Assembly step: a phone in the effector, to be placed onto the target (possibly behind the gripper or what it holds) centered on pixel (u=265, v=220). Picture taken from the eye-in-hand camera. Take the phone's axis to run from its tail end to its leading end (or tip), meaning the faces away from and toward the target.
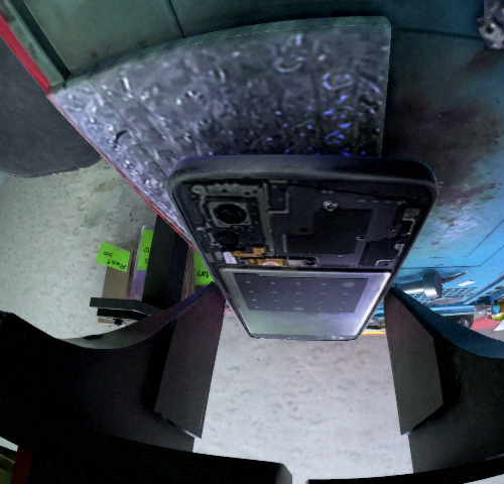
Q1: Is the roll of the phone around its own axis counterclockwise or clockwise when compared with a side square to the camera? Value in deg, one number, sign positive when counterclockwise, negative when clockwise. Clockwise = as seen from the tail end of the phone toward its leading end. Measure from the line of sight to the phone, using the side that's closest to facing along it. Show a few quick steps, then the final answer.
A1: Across its leading end, its midline runs from (223, 280) to (383, 283)
Square to the camera, that would run from (223, 279) to (382, 284)
So it's rolled about 1° counterclockwise
So: 1
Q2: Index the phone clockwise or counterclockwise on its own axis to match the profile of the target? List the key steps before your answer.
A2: Across its leading end, its midline runs from (223, 280) to (383, 283)
Matched to the target, that would run from (226, 284) to (384, 279)
So it's rolled about 7° clockwise
So: Counterclockwise
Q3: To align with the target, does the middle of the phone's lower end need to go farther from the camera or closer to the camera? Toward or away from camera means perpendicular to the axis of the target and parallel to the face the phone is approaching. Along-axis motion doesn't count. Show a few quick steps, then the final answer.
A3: Leading end at (303, 282), target at (265, 220)
Gap along the axis ≈ 20.8 mm
Pushed straight on, it lands at (304, 240)
Its miss has a component of 18.5 px farther from the camera
Scale that way ≈ 0.91 px/mm
Offset = 18.5 / 0.91 = 20.3 mm
So: Closer
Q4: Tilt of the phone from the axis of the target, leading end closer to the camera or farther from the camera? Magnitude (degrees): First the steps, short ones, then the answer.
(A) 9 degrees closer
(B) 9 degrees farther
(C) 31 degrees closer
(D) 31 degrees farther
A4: Leading end at (303, 282)
10 mm back along its center line: (302, 303)
If it were straight, that would be at (302, 304)
The difference has a component of 0.7 px closer to the camera
At about 0.46 px/mm, that's 0.7 / 0.46 = 1.5 mm
Its tail end leans asin(1.5 / 10) = 9° that way, so its leading end points farther from the camera
So: B
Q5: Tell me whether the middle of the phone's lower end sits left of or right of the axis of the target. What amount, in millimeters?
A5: Right, 17.5 mm
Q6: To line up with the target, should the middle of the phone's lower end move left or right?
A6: Left
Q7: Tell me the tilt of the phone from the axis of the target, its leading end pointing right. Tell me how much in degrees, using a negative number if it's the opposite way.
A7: 1
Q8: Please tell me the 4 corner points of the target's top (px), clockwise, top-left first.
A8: (40, 94), (394, 20), (365, 275), (231, 277)
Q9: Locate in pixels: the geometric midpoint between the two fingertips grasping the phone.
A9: (302, 284)
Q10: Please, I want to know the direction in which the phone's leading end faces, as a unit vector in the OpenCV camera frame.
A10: [0.02, -0.86, 0.51]
